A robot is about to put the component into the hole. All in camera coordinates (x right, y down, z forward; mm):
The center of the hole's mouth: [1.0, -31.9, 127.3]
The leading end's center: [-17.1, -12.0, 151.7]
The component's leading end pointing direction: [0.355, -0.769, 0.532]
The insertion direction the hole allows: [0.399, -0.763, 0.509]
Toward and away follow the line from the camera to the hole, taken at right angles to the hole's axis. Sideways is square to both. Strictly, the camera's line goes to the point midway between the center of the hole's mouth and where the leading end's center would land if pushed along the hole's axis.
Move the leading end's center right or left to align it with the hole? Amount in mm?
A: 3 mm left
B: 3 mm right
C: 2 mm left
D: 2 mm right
D
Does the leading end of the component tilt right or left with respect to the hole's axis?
Left
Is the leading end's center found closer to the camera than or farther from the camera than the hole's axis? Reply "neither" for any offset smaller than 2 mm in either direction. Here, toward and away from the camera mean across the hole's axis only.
Farther
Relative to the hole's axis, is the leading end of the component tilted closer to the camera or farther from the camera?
Farther
